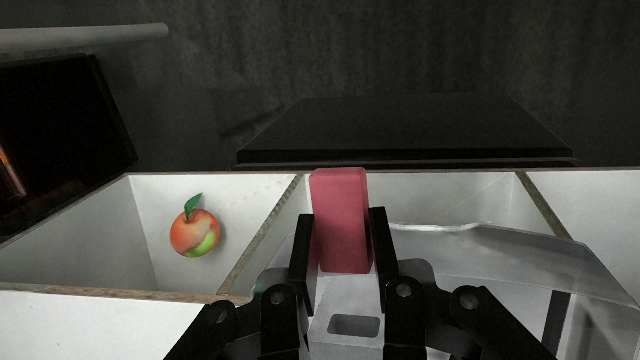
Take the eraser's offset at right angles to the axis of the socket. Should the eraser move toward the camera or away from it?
away

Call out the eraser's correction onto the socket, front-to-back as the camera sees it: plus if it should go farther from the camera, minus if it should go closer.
+6.6 mm

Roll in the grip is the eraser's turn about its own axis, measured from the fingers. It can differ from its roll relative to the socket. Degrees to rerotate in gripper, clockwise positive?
-12°

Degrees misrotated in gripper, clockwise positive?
+12°

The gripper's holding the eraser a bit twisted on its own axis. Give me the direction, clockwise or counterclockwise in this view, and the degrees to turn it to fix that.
Counterclockwise, 12°

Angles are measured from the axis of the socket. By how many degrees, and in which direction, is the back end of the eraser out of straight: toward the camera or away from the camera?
4°, away from the camera
